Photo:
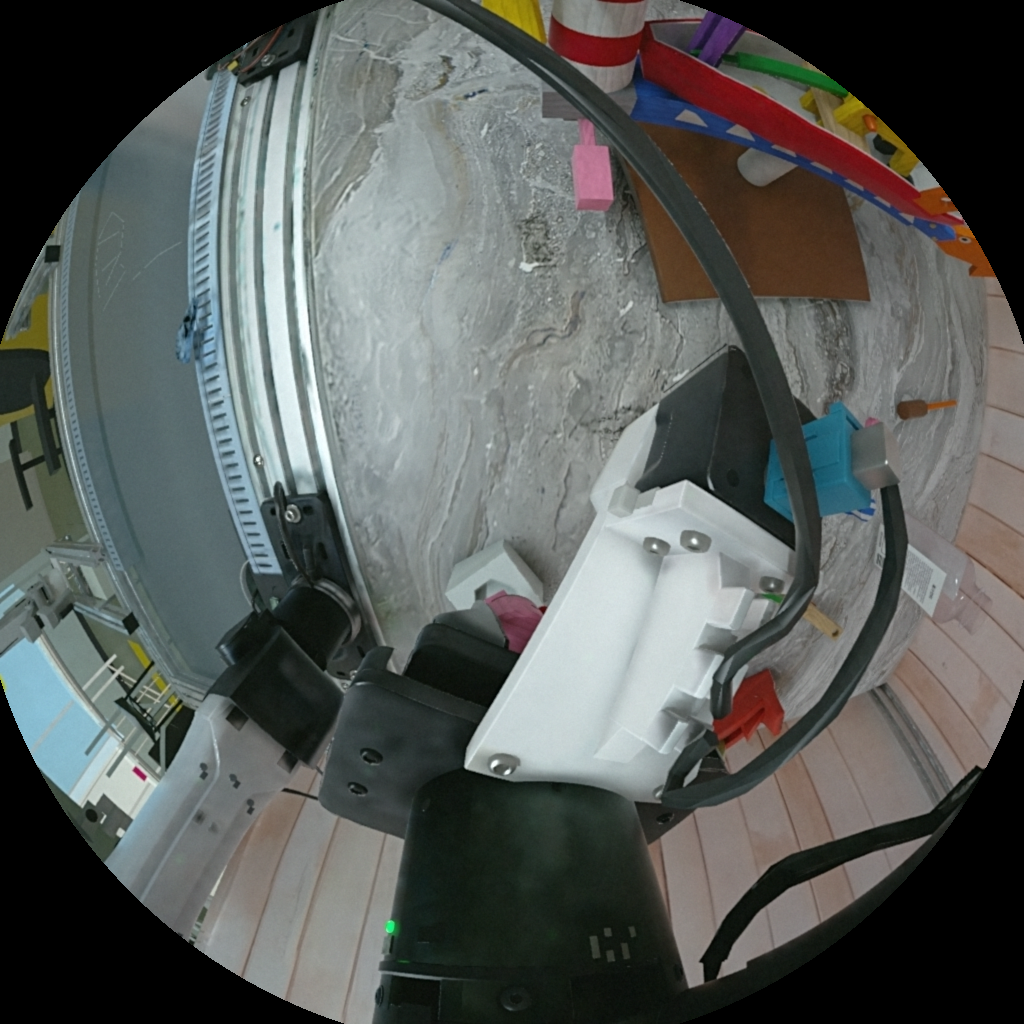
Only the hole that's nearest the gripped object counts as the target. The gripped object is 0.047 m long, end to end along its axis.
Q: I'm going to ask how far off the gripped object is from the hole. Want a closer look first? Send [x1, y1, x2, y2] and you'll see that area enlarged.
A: [440, 500, 590, 650]
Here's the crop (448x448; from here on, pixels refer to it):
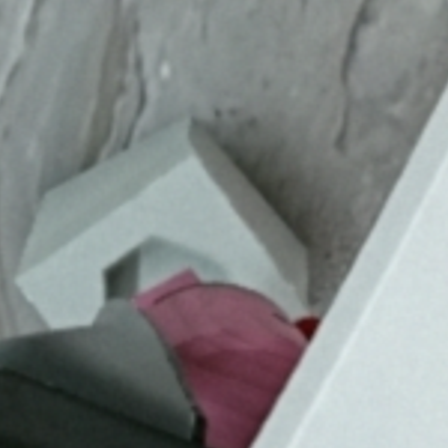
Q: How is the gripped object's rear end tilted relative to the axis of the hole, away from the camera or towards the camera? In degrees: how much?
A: 0.4° towards
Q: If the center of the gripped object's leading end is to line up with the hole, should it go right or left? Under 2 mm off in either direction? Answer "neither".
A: left
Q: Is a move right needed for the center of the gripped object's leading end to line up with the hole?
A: no
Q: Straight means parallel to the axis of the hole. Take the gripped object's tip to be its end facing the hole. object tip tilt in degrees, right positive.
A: -1.7
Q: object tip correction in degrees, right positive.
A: 1.7
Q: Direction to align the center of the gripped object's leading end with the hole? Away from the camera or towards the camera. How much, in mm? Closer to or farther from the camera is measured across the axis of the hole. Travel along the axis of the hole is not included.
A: 2.6 mm away
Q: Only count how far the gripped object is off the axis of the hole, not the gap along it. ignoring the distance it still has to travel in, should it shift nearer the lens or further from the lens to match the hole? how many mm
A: further from the lens, 2.6 mm
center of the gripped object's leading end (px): (199, 348)
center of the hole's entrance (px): (172, 312)
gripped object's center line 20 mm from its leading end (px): (213, 383)
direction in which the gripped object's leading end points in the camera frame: [-0.13, -0.02, 0.99]
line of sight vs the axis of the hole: 16.5°
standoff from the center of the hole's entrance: 35.5 mm
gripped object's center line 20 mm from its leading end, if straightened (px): (210, 385)
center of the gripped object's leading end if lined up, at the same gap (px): (184, 365)
